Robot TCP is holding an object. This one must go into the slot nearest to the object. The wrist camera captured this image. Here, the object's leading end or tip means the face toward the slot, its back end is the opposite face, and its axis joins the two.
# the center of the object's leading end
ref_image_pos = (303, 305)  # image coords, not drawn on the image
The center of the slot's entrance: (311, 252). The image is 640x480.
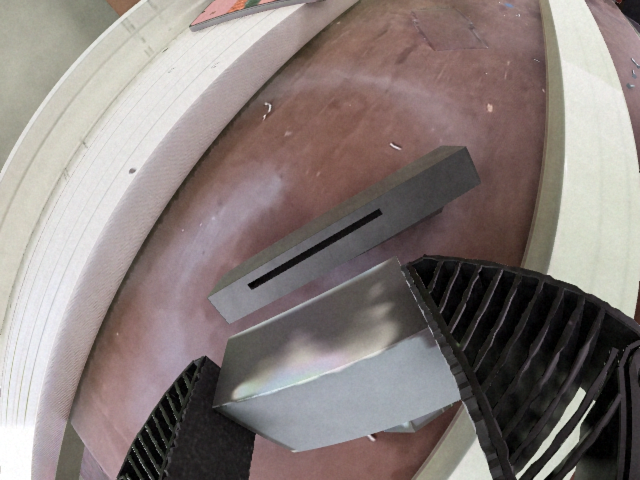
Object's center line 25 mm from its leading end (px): (301, 379)
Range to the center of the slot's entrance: 10.1 cm
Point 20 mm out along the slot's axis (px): (308, 276)
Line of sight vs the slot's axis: 21°
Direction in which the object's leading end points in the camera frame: [-0.02, -0.46, 0.89]
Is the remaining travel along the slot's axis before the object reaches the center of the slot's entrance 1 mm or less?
No
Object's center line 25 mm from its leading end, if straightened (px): (295, 368)
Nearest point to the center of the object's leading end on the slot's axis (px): (306, 289)
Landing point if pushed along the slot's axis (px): (309, 265)
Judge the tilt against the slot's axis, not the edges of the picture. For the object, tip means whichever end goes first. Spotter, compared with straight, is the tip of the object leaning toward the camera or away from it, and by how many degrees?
Toward the camera, 8°
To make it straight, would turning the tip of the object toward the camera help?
No
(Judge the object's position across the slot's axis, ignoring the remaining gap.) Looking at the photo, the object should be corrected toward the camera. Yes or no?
Yes
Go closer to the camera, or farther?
Closer.
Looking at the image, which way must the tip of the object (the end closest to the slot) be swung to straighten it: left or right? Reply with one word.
right
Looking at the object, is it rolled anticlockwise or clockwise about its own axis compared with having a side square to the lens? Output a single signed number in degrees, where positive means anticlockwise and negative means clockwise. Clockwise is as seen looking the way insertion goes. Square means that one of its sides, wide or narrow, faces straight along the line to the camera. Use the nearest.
36
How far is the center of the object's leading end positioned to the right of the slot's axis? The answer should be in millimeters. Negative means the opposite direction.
0
